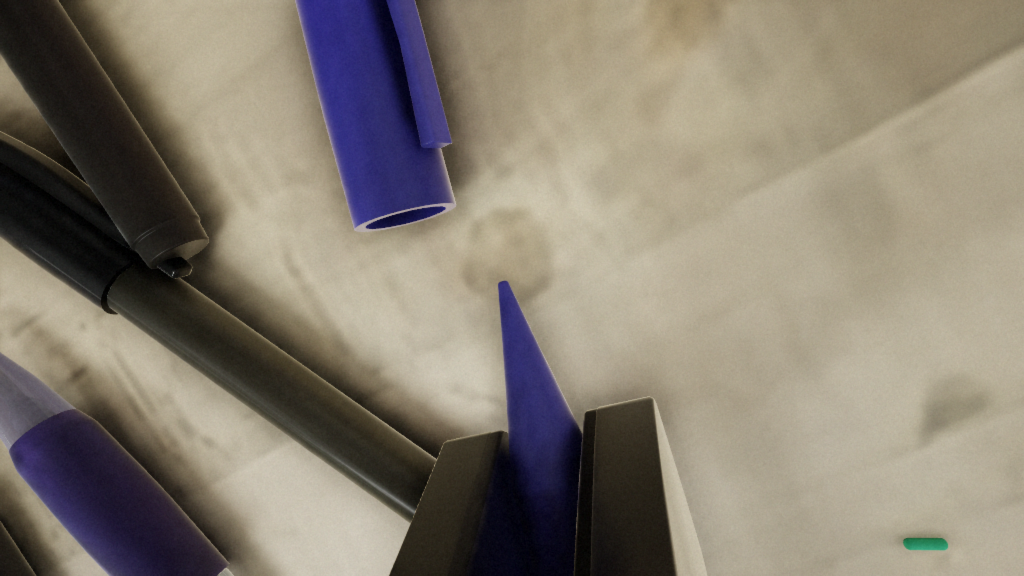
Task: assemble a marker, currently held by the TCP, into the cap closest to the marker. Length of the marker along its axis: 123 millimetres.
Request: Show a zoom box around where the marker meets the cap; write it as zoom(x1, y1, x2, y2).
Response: zoom(330, 50, 830, 550)
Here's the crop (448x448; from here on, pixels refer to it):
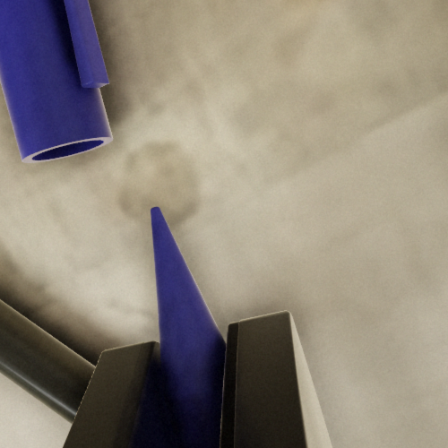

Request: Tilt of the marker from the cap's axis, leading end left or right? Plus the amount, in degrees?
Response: 0°

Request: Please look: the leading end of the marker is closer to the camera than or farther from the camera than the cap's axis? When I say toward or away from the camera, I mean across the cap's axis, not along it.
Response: closer

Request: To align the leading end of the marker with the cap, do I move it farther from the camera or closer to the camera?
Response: farther

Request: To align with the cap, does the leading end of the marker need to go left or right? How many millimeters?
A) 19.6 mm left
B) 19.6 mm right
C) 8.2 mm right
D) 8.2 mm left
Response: D

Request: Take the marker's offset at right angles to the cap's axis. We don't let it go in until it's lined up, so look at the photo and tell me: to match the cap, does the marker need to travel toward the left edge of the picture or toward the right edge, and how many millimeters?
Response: Toward the left edge, 8.2 mm

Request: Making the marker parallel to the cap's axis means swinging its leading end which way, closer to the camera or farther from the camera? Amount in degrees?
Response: closer, 6°

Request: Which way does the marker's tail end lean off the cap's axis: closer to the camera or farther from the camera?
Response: closer

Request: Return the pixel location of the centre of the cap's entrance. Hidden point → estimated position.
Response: [68, 150]

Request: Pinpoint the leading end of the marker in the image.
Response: [154, 207]

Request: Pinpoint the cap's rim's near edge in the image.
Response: [64, 145]

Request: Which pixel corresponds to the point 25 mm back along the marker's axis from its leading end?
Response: [213, 427]

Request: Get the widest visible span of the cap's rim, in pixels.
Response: 74 px

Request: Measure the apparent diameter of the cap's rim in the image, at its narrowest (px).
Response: 11 px

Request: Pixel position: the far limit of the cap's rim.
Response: [71, 154]

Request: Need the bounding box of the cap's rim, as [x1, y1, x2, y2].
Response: [32, 139, 103, 160]

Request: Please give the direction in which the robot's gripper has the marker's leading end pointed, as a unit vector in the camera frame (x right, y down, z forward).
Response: [-0.26, -0.96, 0.08]

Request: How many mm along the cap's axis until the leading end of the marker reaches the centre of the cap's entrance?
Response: 9.8 mm

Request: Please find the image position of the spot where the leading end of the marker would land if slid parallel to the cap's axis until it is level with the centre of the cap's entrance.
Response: [132, 123]

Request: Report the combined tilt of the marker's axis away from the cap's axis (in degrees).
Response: 6°
